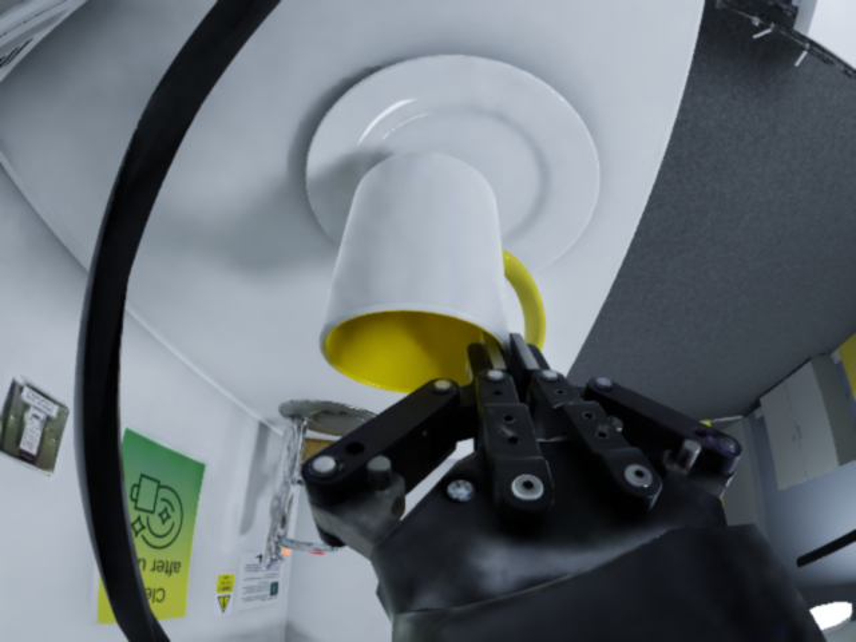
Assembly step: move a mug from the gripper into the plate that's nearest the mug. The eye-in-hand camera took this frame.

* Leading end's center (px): (424, 209)
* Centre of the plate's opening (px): (452, 200)
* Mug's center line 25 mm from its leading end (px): (422, 240)
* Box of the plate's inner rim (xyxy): [312, 64, 593, 288]
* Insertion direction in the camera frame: [0.05, -0.84, 0.54]
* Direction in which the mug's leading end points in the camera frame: [0.05, -0.85, 0.53]
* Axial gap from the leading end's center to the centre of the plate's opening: 20 mm
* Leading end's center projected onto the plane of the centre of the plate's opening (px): (426, 188)
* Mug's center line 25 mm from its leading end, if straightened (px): (422, 239)
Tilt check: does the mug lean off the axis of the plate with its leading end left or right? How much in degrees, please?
Left, 0.3°
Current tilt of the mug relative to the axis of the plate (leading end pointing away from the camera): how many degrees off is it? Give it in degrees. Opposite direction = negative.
-0.8
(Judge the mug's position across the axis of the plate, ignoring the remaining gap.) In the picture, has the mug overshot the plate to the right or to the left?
It has overshot to the left.
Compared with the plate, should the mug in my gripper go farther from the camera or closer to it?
It should go farther from the camera.
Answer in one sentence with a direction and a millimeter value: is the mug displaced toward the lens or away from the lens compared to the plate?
It is displaced 8 mm toward the lens.
